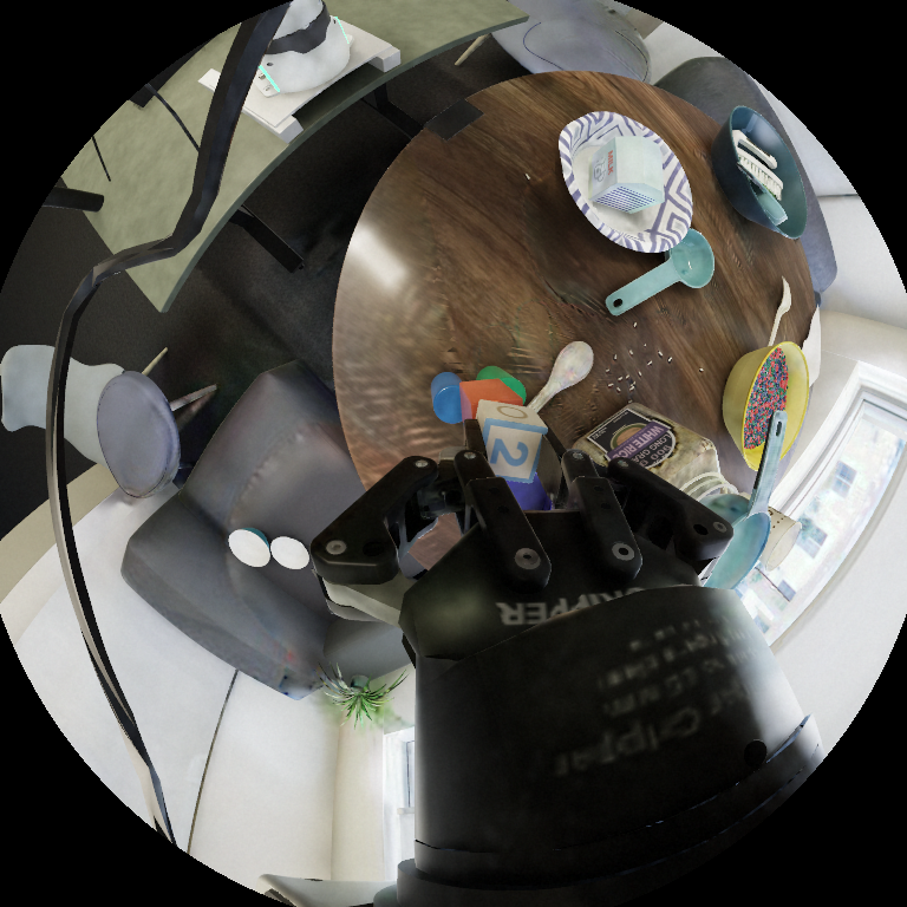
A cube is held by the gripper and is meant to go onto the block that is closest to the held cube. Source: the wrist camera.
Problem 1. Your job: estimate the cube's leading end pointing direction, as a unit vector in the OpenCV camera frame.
[-0.02, -0.43, 0.90]
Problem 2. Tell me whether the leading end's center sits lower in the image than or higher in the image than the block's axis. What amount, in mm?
0 mm
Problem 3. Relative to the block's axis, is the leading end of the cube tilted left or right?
right
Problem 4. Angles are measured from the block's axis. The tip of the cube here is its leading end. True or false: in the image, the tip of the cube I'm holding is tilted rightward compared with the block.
True
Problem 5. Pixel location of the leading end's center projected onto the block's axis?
(500, 428)
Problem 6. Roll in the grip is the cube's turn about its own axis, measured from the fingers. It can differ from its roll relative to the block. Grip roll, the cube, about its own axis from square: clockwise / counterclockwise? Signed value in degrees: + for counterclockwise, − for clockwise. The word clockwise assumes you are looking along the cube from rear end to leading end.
-8
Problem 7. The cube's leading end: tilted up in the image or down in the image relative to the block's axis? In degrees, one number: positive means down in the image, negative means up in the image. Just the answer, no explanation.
-2
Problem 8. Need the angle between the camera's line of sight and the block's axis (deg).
23 degrees
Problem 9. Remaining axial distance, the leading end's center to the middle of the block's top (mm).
5 mm
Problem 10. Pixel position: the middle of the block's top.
(498, 425)
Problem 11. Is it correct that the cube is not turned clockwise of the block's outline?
No
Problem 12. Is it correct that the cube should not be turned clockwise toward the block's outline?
Yes
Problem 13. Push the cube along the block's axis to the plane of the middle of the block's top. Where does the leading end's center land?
(498, 426)
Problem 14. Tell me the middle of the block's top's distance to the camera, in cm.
18.8 cm
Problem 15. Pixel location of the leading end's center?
(500, 429)
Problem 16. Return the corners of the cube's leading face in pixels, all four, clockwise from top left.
(479, 398), (533, 407), (520, 457), (468, 450)
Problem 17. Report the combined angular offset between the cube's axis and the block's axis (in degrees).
5 degrees
